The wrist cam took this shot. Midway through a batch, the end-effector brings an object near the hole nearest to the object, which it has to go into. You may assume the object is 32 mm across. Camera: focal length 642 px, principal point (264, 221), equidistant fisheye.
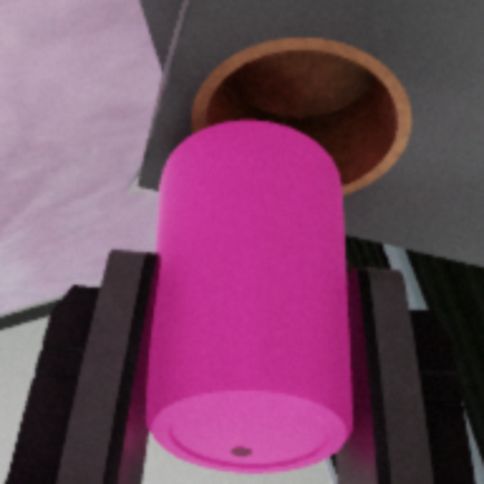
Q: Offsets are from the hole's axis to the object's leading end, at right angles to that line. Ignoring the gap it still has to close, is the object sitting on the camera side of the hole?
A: No

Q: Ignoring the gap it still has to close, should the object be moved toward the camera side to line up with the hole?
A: Yes

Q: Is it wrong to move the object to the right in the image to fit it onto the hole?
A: No

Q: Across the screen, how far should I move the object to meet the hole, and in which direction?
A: 8.7 mm to the right

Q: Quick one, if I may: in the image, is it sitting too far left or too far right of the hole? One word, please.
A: left

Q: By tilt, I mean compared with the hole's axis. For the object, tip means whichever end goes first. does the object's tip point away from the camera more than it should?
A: yes

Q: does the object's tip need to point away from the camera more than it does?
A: no
